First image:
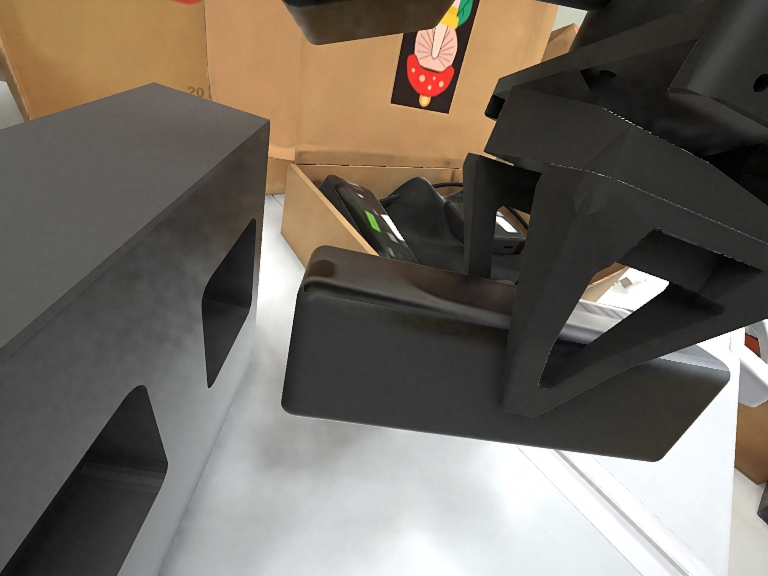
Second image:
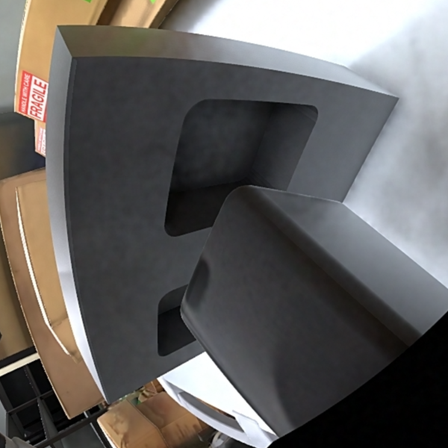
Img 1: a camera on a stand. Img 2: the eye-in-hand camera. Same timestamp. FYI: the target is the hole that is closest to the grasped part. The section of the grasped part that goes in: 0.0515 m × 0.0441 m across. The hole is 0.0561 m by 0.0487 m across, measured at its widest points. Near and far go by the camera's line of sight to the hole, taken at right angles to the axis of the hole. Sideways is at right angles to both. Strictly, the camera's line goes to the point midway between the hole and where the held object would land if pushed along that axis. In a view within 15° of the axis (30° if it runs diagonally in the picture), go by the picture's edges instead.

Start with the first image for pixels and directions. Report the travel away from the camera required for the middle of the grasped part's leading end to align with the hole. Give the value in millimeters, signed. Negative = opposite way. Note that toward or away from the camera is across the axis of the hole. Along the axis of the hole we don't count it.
15.0

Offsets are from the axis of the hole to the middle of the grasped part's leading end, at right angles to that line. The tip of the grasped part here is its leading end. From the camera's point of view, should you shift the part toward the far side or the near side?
The far side

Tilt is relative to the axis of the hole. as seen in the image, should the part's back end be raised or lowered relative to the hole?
it should be lowered.

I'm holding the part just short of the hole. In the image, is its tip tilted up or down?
Down

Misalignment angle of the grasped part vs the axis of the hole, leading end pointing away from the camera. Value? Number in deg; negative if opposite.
0

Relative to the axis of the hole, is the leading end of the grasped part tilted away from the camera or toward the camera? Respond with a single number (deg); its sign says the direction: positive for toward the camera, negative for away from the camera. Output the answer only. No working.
0

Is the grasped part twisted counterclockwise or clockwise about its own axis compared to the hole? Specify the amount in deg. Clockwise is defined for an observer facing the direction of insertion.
clockwise, 15 deg

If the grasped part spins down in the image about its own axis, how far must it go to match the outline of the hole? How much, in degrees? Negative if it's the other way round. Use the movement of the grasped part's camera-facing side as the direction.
15

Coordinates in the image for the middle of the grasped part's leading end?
[296, 323]

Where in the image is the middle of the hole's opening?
[232, 302]

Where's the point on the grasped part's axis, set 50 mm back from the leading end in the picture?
[427, 344]

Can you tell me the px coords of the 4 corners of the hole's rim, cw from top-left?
[257, 211], [251, 308], [208, 394], [200, 291]

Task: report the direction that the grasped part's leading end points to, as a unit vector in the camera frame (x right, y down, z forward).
[-0.97, -0.18, -0.17]

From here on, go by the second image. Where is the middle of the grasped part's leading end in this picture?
[259, 249]

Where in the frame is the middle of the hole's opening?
[244, 166]

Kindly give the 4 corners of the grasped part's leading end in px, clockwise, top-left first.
[228, 180], [334, 200], [280, 290], [174, 310]

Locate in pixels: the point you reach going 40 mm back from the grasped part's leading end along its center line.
[355, 341]

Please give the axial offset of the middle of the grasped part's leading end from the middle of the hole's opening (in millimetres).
27.0 mm

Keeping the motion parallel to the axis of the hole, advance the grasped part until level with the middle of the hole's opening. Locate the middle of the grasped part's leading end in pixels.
[213, 199]

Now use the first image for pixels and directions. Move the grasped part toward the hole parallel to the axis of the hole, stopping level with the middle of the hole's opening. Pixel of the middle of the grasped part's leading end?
[219, 305]
